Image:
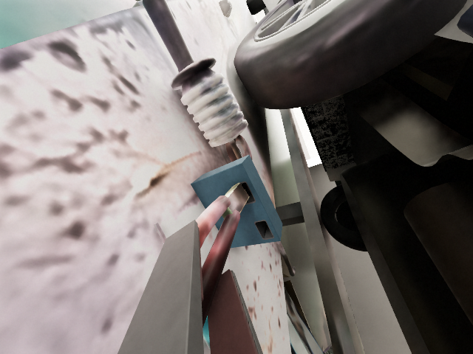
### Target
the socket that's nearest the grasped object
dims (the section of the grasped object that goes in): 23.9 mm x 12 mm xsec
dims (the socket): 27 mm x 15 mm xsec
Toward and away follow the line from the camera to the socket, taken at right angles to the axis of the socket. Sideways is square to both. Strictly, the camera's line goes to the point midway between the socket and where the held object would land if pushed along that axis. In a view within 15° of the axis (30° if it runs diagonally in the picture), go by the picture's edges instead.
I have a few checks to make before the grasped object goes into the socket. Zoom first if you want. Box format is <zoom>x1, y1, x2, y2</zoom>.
<zoom>180, 170, 280, 270</zoom>
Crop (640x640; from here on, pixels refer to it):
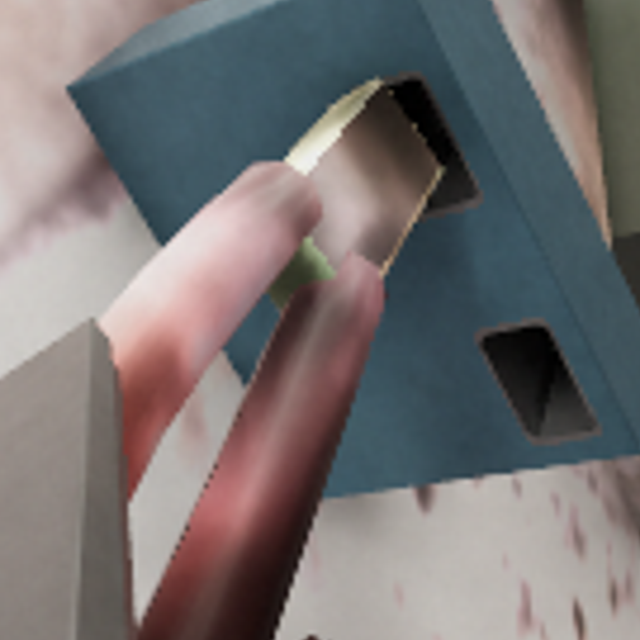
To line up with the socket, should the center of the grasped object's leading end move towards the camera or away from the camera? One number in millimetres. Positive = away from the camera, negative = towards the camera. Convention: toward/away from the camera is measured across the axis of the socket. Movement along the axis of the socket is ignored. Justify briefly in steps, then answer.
Leading end at (387, 131), socket at (415, 148)
Gap along the axis ≈ 0.7 mm
Pushed straight in, it lands at (388, 129)
Its miss has a component of 2.0 px towards the camera
Scale that way ≈ 4.4 px/mm
Offset = 2.0 / 4.4 = 0.5 mm
=> 0.5
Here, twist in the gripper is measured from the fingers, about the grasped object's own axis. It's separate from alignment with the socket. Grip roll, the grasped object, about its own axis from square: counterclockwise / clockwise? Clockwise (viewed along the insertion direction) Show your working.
Across its leading end, its midline runs from (355, 89) to (419, 172)
Square in the fingers, that would run from (360, 86) to (413, 174)
So it's rolled about 7° counterclockwise
=> counterclockwise
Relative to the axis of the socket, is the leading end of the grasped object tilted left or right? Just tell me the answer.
left
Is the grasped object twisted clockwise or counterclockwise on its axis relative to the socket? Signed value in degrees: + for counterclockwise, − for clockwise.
11
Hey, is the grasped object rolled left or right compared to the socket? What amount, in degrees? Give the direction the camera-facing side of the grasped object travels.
11° left
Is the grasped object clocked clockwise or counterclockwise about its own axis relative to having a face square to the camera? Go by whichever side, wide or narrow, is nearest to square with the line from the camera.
clockwise
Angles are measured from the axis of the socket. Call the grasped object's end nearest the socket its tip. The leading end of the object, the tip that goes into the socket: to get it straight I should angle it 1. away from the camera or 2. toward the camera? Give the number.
2
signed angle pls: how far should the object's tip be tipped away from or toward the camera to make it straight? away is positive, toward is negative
-3°
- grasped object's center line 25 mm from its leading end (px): (352, 197)
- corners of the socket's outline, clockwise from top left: (350, 98), (419, 75), (480, 197), (412, 216)
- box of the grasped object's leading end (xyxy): [336, 77, 436, 181]
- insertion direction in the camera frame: [0.31, -0.40, 0.86]
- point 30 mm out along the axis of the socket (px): (366, 235)
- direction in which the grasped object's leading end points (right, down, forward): [0.26, -0.37, 0.89]
